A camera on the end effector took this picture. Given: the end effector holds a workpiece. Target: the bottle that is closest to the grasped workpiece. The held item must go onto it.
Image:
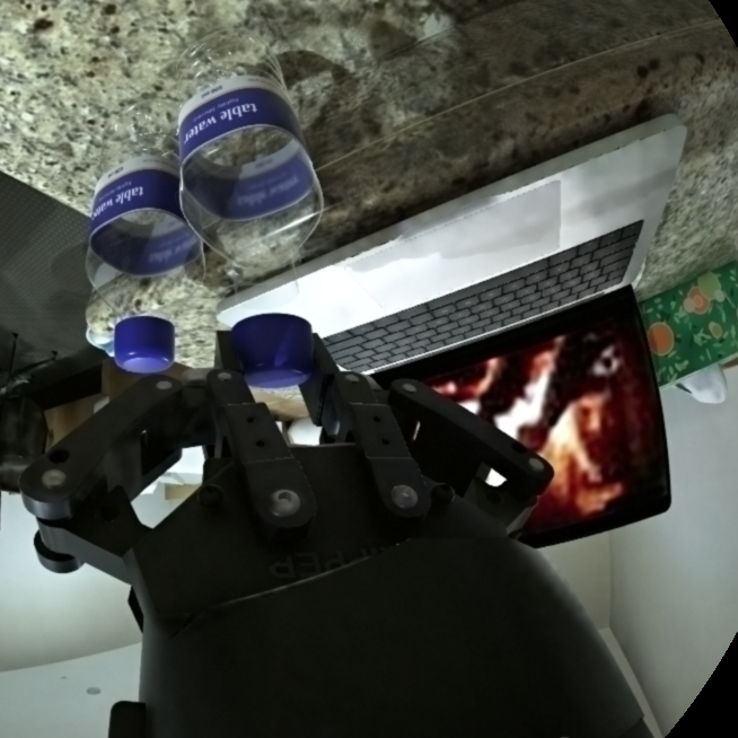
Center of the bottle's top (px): (267, 295)
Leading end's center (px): (271, 330)
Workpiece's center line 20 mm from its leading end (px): (273, 379)
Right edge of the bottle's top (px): (299, 291)
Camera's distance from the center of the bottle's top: 16.9 cm
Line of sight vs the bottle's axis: 62 deg
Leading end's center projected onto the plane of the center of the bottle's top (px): (267, 297)
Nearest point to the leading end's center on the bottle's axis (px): (271, 328)

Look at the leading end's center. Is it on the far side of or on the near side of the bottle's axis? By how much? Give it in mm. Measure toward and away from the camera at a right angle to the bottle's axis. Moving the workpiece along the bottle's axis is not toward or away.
Far side, 2.1 mm

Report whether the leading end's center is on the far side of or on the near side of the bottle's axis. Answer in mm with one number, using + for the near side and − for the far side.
-2.1

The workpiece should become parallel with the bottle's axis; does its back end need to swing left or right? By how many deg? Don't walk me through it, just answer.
Right, 4 deg

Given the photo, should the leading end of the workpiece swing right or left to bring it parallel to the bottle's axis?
Left
